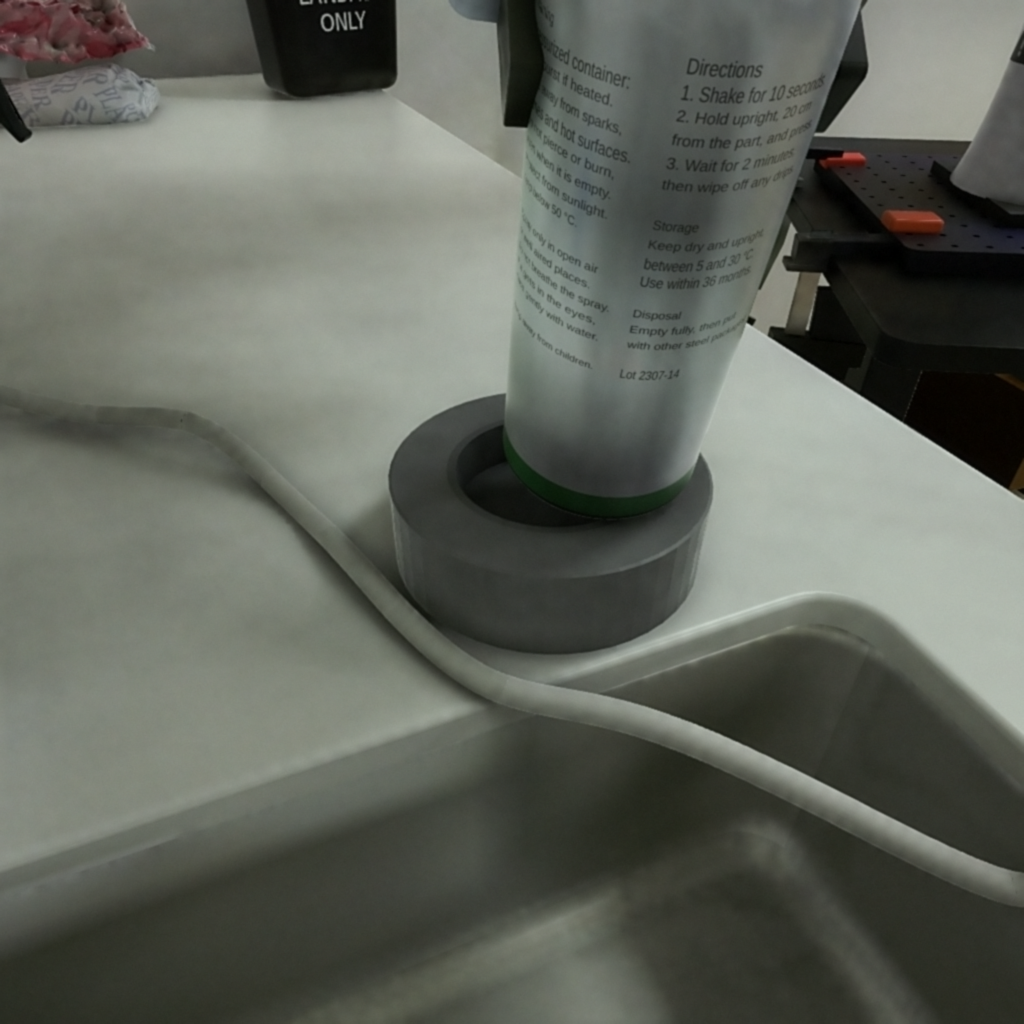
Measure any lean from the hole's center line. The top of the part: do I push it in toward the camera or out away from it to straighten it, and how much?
Out away from the camera, 12.5 degrees

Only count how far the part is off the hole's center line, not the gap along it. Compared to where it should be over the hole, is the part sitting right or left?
right

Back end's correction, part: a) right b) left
b

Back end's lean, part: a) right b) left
a

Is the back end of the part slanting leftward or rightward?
It slants rightward.
